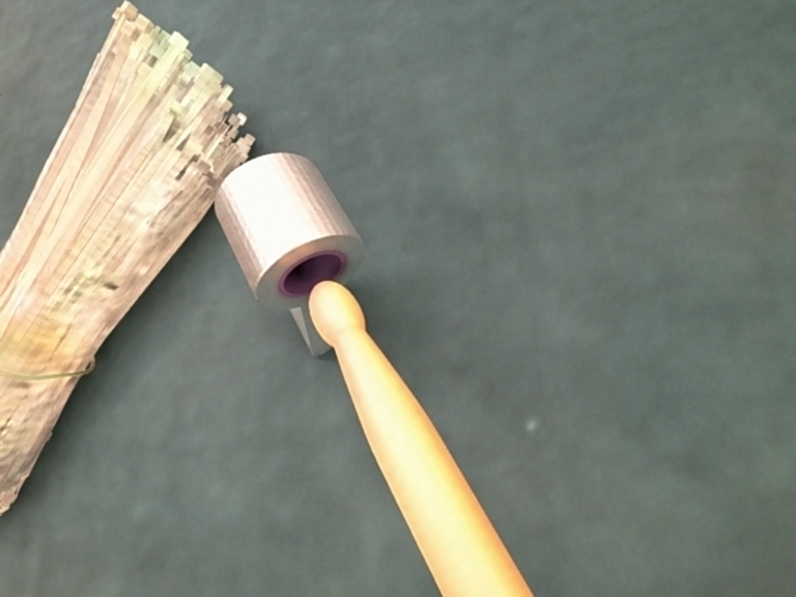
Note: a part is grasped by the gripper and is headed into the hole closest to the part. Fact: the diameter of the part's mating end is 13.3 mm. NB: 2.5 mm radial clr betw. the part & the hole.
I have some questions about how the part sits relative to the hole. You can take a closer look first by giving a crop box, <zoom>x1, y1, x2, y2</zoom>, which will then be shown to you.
<zoom>210, 210, 420, 420</zoom>
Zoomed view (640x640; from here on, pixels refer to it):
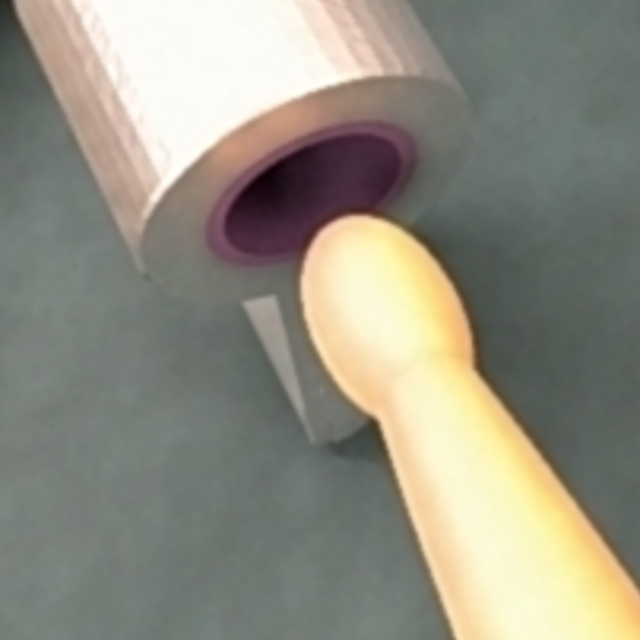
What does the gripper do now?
Swing the part's tail end 9.4° farther from the camera, pivoting on its leading end. Then push it straight in.
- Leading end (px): (338, 231)
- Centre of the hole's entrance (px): (314, 196)
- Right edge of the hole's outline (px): (400, 152)
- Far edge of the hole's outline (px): (336, 235)
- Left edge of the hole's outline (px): (227, 242)
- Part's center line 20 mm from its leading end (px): (426, 394)
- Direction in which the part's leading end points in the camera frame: [-0.47, -0.73, 0.50]
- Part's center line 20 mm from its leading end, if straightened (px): (435, 406)
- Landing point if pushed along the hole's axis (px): (319, 196)
